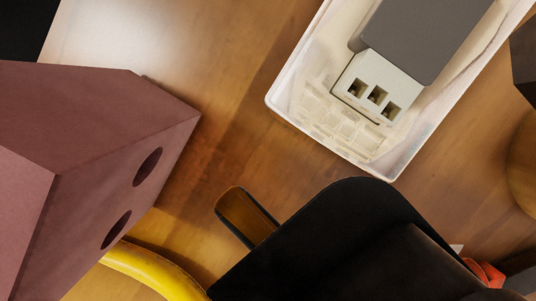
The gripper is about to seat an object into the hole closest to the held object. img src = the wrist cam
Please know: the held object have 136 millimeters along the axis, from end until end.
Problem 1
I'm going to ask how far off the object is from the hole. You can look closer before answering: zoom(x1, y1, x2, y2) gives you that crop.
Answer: zoom(100, 81, 320, 301)
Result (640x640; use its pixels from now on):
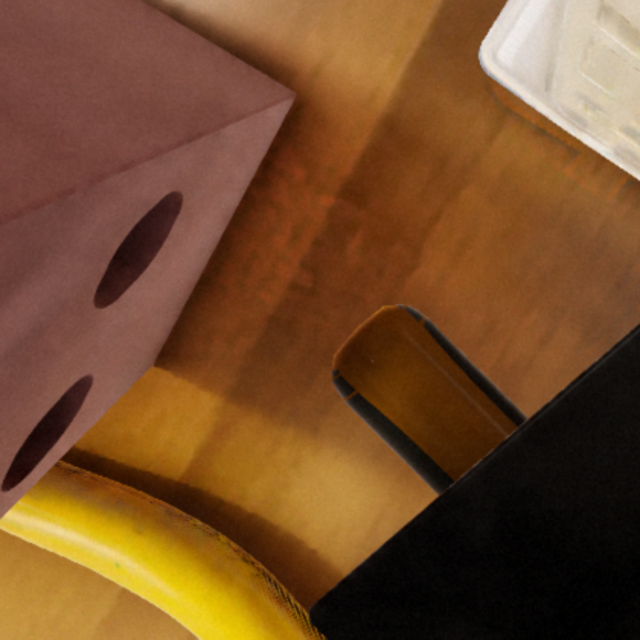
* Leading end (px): x=356, y=328
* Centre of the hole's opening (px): x=140, y=249
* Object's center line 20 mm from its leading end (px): x=455, y=426
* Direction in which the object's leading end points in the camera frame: [-0.69, -0.72, -0.07]
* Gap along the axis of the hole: 30.0 mm
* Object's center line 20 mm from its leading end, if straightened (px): x=477, y=396
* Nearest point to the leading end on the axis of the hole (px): x=339, y=358
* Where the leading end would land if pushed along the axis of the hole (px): x=164, y=220
